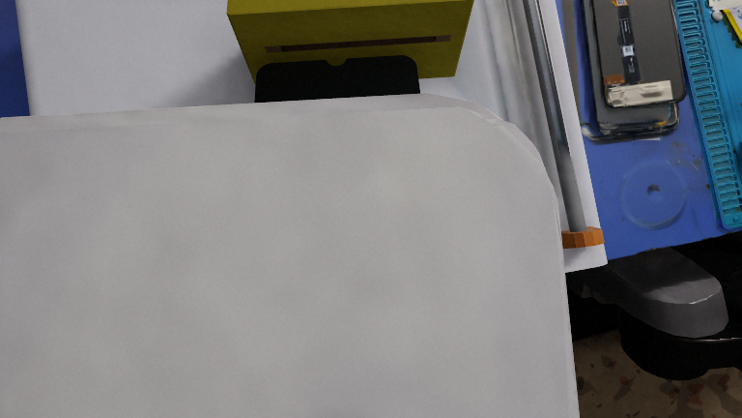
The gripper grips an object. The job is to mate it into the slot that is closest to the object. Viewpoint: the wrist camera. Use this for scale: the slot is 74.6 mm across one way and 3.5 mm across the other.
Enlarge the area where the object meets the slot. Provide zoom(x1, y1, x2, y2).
zoom(160, 0, 510, 350)
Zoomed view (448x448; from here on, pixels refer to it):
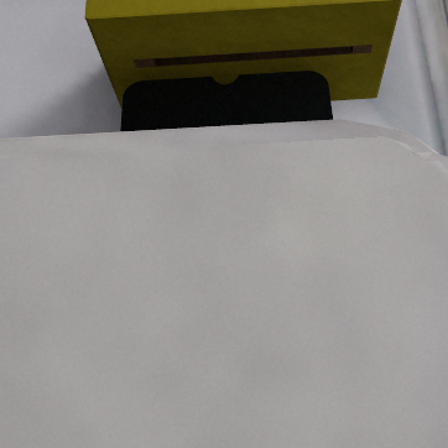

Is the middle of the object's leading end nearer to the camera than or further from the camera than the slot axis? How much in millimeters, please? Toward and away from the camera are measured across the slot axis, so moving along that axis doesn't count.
Nearer, 4 mm

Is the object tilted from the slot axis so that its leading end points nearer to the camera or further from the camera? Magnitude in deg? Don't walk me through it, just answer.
Further, 1°

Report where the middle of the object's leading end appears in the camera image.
x=225, y=77

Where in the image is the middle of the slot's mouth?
x=253, y=56

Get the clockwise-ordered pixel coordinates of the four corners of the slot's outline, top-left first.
x=153, y=59, x=353, y=46, x=351, y=53, x=155, y=66

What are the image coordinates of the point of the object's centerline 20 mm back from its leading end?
x=226, y=121
